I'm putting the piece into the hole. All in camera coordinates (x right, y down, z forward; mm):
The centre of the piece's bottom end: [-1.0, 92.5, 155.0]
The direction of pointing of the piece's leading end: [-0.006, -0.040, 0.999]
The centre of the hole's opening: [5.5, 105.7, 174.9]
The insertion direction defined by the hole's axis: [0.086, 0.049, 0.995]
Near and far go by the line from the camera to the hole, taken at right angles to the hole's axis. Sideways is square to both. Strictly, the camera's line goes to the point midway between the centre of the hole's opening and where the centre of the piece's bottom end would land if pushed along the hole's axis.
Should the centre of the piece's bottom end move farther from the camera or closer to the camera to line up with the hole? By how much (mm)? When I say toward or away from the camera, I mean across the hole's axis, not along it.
farther, 11.4 mm
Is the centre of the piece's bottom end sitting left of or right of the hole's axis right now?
left
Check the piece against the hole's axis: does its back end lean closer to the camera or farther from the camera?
farther
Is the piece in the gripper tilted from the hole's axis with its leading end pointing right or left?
left
